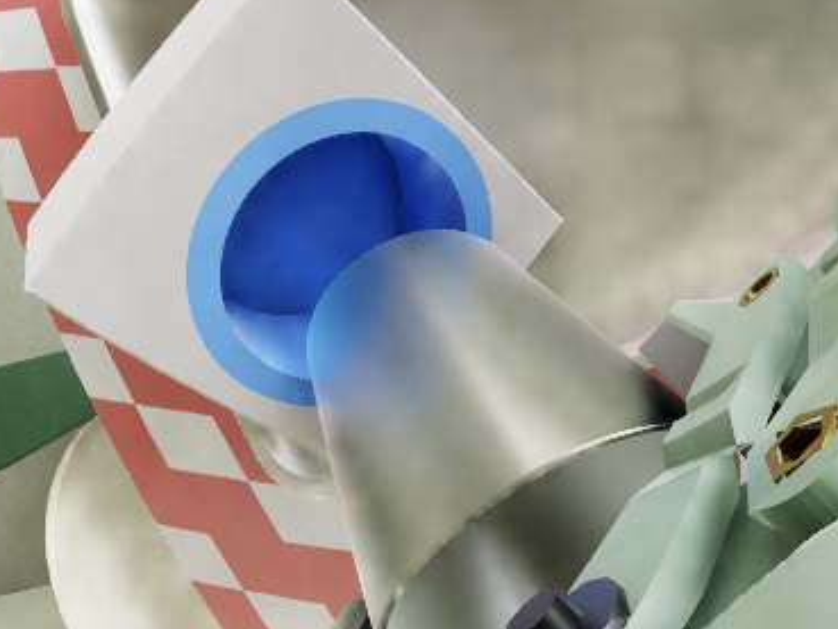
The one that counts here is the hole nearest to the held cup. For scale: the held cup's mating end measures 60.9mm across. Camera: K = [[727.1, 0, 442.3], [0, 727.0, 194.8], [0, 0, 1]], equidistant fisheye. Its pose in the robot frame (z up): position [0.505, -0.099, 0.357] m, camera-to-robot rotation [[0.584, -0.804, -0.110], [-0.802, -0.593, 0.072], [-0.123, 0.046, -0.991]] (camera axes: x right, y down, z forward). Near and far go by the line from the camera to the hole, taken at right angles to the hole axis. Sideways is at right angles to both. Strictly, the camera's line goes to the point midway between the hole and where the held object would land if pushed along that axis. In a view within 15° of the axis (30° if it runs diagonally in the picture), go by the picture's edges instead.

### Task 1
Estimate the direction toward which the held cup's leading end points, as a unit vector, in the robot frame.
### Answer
[0.03, 0.60, -0.80]
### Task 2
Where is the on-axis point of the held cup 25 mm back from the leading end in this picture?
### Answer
(459, 397)
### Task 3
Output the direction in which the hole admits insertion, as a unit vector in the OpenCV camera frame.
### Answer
[-0.49, -0.29, 0.82]
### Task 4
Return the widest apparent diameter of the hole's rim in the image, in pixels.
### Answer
266 px
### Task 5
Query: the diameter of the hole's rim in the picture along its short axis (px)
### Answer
226 px
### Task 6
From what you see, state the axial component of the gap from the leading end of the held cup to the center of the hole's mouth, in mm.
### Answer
11.3 mm
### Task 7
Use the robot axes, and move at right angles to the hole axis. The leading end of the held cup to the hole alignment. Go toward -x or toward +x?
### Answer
+x
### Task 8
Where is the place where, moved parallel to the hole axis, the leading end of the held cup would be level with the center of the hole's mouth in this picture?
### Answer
(397, 310)
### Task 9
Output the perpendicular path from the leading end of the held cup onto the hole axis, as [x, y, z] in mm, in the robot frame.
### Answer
[5.4, 14.7, 11.0]
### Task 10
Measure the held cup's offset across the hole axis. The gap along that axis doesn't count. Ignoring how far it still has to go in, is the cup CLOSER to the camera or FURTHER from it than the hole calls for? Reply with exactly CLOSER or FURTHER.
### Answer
FURTHER
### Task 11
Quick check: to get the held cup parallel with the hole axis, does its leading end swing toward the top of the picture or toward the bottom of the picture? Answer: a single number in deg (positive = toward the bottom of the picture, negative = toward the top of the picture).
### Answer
10
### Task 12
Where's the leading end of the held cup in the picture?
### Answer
(418, 330)
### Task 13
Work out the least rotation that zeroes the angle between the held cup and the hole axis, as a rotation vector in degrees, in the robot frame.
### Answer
[2, 8, 6]
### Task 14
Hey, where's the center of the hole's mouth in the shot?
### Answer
(351, 263)
